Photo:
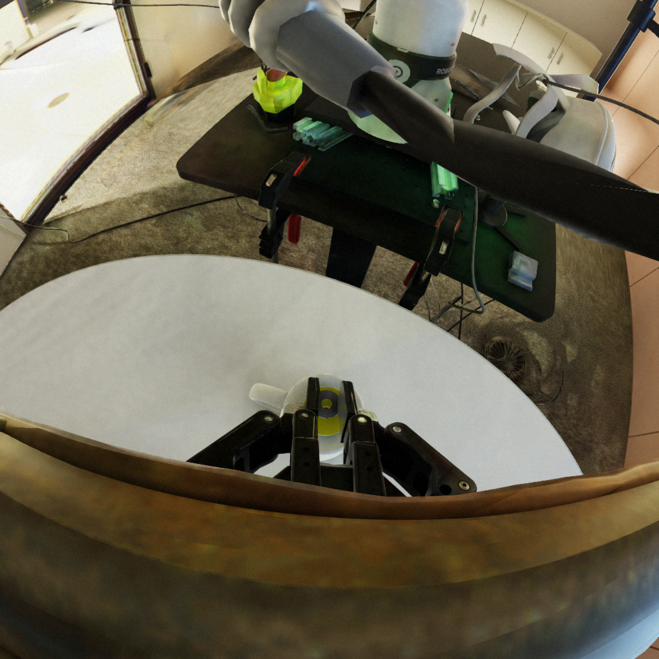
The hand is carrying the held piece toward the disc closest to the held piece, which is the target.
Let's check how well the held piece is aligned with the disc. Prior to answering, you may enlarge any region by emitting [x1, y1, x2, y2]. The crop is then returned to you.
[270, 360, 370, 460]
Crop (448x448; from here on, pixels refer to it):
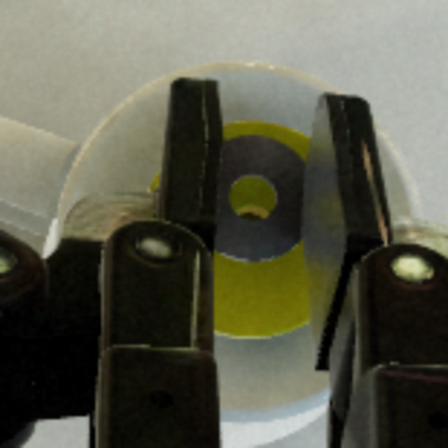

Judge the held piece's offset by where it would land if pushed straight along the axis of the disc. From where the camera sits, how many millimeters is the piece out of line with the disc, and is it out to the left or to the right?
2 mm, to the left

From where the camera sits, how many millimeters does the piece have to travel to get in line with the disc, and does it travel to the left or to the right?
2 mm, to the right

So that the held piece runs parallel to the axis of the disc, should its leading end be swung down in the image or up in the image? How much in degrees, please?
Unclear from this view: probably between 29.0 degrees up and 18.0 degrees down. I'd look again from closer, or from another side.

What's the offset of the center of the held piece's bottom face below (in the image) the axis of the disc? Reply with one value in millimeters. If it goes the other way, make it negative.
-2

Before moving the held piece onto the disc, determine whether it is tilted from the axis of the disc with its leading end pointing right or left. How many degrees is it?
Unclear from this view: somewhere between 28.0 degrees left and 19.0 degrees right. I'd look again from closer, or from another side.

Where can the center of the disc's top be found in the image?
(253, 228)

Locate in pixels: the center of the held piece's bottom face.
(251, 199)

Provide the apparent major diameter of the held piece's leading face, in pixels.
128 px

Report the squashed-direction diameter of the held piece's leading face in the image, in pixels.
123 px

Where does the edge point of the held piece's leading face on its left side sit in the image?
(187, 198)

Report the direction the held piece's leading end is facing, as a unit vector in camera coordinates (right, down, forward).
[-0.12, 0.40, 0.91]

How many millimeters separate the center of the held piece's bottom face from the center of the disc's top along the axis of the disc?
Can't tell exactly when looking along the axis: roughly 9 to 34 mm. A look from the side would help.

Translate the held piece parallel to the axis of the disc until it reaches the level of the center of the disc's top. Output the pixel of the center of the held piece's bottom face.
(241, 217)
